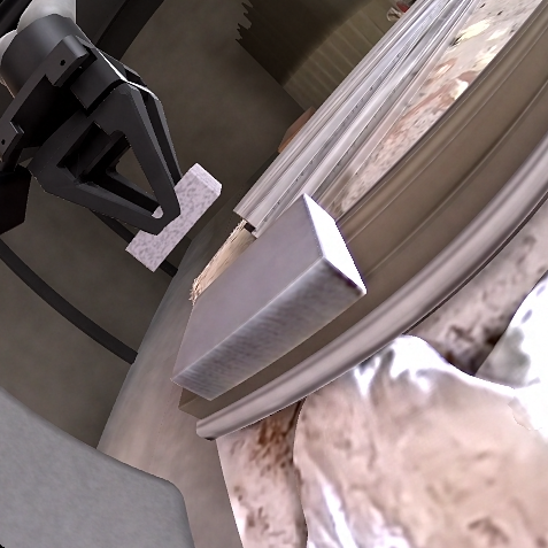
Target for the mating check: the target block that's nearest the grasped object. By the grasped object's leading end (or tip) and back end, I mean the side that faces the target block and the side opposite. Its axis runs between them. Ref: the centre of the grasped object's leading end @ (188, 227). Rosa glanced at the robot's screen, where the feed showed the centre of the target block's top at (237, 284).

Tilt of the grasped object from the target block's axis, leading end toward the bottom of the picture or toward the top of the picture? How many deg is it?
Down, 1 deg
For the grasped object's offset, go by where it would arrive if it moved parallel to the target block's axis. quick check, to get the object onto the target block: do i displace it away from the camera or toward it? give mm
toward the camera, 31 mm
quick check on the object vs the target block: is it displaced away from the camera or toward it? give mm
away from the camera, 31 mm
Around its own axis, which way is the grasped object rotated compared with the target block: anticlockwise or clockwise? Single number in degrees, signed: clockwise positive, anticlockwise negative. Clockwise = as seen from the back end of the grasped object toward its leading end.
-11
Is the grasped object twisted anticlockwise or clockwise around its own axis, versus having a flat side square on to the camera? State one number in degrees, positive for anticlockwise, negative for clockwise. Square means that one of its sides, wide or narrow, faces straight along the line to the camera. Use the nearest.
-19
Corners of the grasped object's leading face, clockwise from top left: (222, 184), (220, 194), (153, 273), (163, 252)
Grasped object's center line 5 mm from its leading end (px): (181, 221)
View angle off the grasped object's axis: 85 deg
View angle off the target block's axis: 71 deg
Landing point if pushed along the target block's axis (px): (233, 262)
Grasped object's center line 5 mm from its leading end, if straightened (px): (181, 221)
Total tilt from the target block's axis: 1 deg
